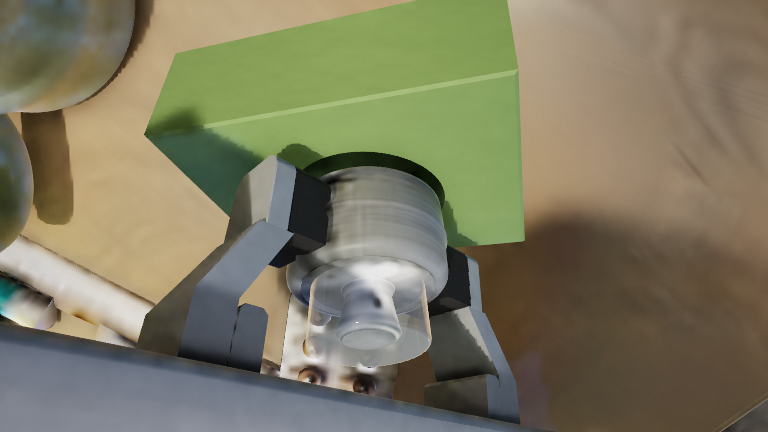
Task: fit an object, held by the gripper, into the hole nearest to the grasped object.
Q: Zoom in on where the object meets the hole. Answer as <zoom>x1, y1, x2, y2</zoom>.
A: <zoom>200, 122, 510, 432</zoom>
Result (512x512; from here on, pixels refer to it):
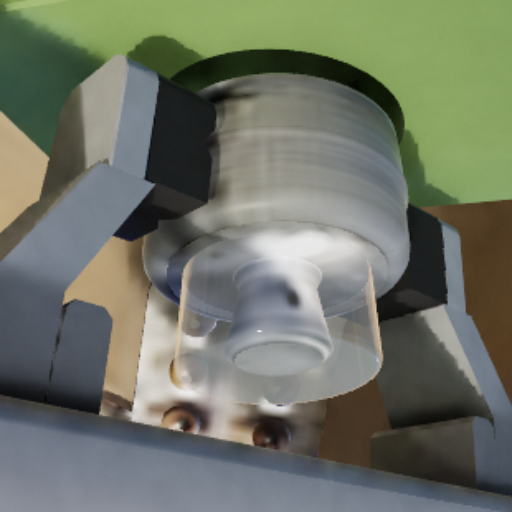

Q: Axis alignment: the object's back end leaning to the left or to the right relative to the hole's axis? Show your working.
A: Leading end at (275, 149)
30 mm back along its center line: (280, 321)
If it were straight, that would be at (264, 327)
The difference has a component of 15.3 px to the right
At about 7.0 px/mm, that's 15.3 / 7.0 = 2.2 mm
Its back end leans asin(2.2 / 30) = 4° that way, so its leading end points to the left
=> Right

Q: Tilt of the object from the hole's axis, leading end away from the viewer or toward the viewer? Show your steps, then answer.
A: Leading end at (275, 149)
30 mm back along its center line: (280, 321)
If it were straight, that would be at (264, 327)
The difference has a component of 5.1 px toward the viewer
At about 2.34 px/mm, that's 5.1 / 2.34 = 2.2 mm
Its back end leans asin(2.2 / 30) = 4° that way, so its leading end points away from the viewer
=> Away

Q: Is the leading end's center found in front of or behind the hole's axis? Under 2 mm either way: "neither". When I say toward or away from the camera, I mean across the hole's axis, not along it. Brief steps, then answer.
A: Leading end at (275, 149), hole at (278, 128)
Gap along the axis ≈ 4.6 mm
Pushed straight in, it lands at (277, 126)
Its miss has a component of 1.9 px toward the viewer
Scale that way ≈ 3.28 px/mm
Offset = 1.9 / 3.28 = 0.6 mm
=> neither
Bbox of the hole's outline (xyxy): [153, 49, 404, 188]
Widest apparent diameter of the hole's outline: 251 px
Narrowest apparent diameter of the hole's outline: 139 px
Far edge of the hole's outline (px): (274, 188)
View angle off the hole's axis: 57°
